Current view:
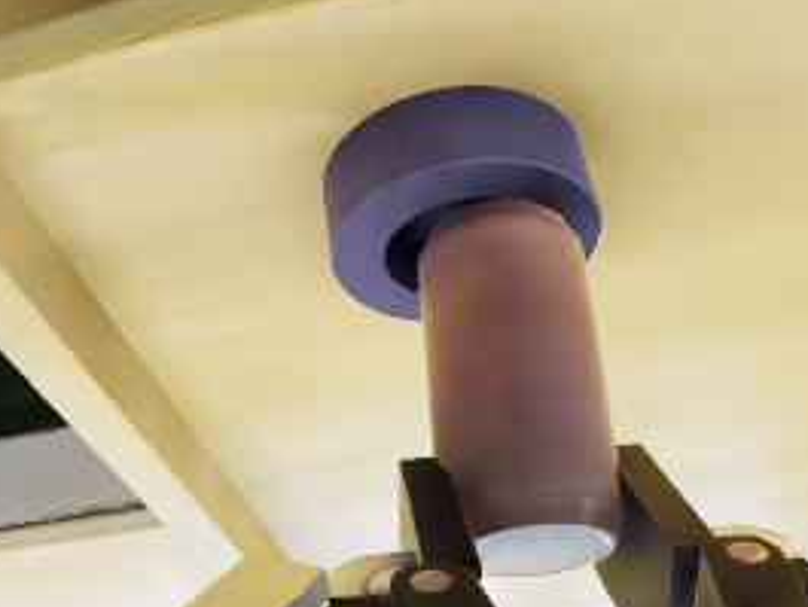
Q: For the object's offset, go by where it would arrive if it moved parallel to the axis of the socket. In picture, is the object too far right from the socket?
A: Yes

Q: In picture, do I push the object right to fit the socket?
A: No

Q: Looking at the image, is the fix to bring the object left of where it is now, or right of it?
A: The fix is to bring it left.

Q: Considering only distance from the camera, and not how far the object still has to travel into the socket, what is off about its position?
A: It is too close to the camera

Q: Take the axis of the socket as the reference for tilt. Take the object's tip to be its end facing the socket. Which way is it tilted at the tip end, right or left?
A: right

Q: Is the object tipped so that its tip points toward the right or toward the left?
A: Its tip points toward the right.

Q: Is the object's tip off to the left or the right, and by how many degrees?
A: The right, 4°
